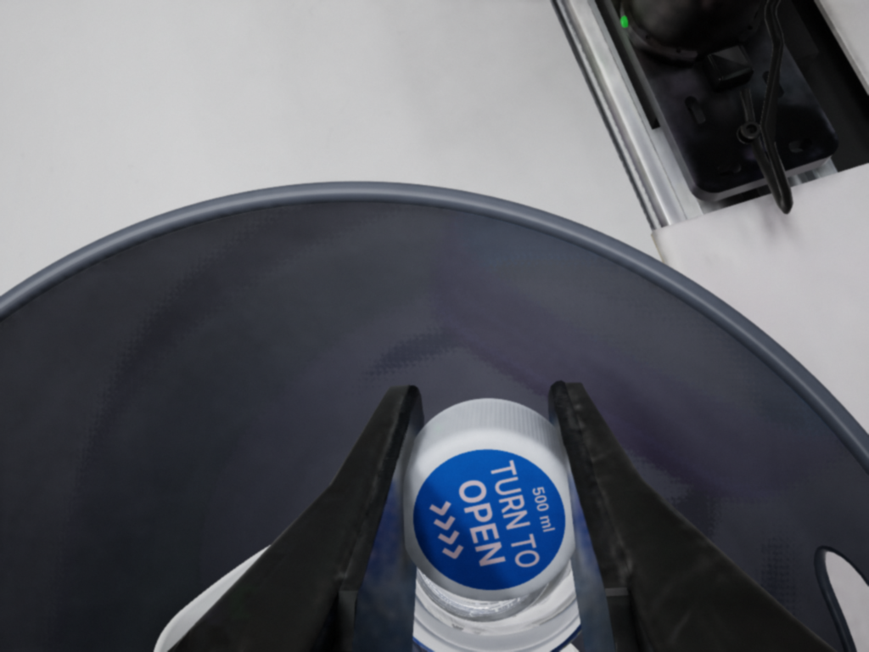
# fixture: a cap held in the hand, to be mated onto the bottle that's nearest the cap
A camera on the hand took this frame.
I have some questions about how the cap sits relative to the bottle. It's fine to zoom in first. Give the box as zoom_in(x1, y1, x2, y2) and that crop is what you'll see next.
zoom_in(170, 192, 630, 652)
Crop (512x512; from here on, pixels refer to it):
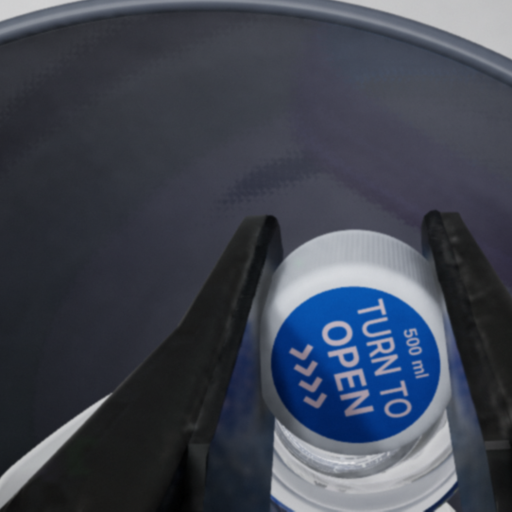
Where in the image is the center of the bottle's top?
[341, 391]
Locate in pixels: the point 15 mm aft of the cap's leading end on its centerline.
[355, 361]
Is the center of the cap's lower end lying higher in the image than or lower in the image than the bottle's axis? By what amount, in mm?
higher, 11.3 mm
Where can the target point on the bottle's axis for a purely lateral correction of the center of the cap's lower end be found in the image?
[338, 392]
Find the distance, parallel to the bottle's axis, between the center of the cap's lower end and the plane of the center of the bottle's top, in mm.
Unclear when looking along the axis: probably 0 to 14 mm. A side view would help.
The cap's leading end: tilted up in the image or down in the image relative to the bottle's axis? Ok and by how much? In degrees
up, 27.2°
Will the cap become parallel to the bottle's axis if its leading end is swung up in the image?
no
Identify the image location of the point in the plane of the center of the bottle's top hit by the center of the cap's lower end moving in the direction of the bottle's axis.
[358, 324]
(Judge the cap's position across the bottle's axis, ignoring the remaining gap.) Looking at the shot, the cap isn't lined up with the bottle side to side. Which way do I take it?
Left
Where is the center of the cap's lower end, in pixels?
[355, 320]
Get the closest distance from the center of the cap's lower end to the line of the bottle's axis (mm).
11.7 mm
